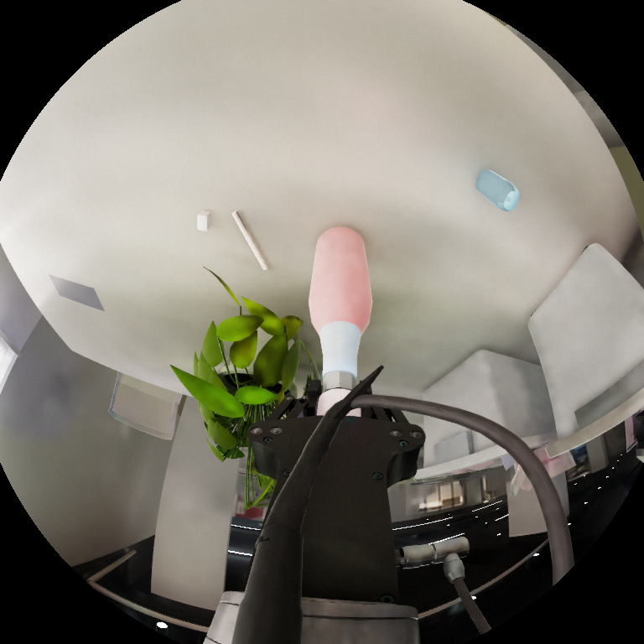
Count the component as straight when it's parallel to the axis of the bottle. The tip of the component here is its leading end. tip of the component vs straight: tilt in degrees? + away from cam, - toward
+15°
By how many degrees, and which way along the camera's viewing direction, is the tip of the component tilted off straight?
15° away from the camera
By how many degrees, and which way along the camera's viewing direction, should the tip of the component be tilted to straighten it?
15° toward the camera
